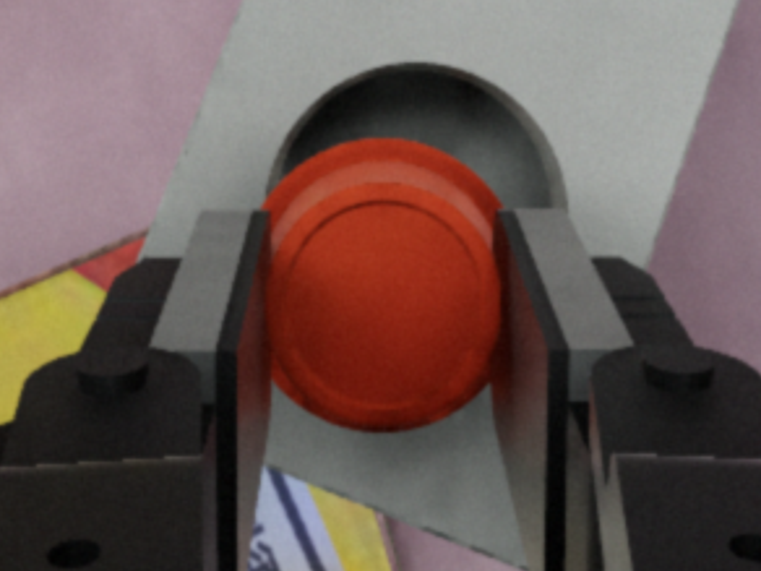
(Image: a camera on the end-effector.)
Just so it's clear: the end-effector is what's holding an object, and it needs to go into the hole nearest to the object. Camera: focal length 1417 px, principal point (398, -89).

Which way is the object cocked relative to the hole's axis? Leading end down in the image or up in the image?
down
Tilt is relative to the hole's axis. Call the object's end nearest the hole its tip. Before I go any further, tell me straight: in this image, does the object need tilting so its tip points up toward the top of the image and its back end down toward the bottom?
Yes
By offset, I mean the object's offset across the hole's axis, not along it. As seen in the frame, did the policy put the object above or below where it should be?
Below
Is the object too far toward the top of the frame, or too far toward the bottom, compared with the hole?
Too far toward the bottom
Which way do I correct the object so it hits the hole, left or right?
right
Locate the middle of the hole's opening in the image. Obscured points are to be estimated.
(416, 215)
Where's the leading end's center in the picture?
(382, 281)
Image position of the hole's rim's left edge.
(263, 215)
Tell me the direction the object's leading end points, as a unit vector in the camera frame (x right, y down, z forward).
[-0.02, 0.19, 0.98]
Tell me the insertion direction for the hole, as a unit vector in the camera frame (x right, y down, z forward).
[-0.01, 0.16, 0.99]
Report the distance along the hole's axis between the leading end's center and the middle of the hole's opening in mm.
Unclear from nearly end-on: about 0 to 11 mm. A side view would settle it.
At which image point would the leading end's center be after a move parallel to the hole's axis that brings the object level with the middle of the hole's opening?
(382, 278)
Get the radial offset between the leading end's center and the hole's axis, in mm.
8
